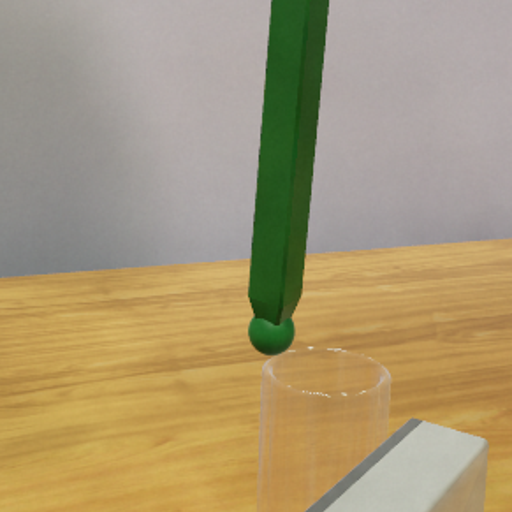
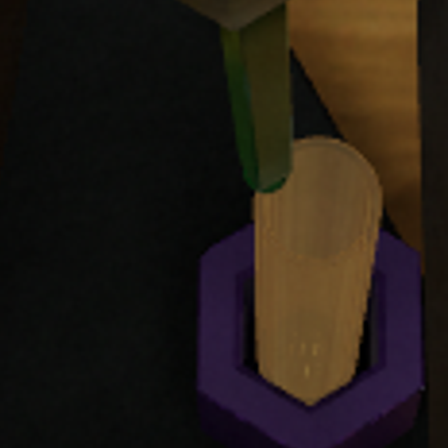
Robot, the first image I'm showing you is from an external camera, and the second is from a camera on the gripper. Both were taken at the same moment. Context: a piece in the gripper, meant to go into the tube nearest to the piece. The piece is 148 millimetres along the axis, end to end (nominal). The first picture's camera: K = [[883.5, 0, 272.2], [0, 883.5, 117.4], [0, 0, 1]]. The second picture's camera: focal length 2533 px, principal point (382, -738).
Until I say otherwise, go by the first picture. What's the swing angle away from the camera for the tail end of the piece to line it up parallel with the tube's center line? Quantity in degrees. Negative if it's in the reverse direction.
6
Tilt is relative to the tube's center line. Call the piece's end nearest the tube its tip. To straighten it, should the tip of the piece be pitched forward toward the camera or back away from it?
The tip should be pitched forward toward the camera.
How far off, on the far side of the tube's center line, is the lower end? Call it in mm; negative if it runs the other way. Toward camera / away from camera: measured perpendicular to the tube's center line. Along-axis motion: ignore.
0
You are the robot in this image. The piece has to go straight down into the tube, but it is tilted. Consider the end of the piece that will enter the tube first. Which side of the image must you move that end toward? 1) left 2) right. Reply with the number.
2
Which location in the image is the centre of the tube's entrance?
(326, 369)
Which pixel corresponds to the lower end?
(269, 353)
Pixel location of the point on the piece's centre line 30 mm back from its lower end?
(296, 48)
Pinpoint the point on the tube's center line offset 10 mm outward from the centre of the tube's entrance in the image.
(331, 269)
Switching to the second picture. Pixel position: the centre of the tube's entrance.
(318, 201)
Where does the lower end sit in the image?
(266, 172)
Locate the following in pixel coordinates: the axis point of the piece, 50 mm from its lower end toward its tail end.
(258, 79)
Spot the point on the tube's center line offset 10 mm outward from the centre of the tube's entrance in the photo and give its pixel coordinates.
(320, 174)
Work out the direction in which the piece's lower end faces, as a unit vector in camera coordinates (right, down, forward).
[-0.03, 0.47, 0.88]
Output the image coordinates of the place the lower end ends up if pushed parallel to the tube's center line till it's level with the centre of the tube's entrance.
(266, 176)
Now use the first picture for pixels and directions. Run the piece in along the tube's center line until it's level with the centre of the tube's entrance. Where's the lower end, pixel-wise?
(269, 367)
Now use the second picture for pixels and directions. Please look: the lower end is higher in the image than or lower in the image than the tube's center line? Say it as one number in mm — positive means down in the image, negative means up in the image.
-2
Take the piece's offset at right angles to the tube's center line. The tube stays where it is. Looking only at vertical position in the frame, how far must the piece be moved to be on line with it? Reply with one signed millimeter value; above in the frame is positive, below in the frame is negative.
-2 mm
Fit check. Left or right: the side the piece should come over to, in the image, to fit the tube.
Right
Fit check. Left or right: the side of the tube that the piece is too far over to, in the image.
Left
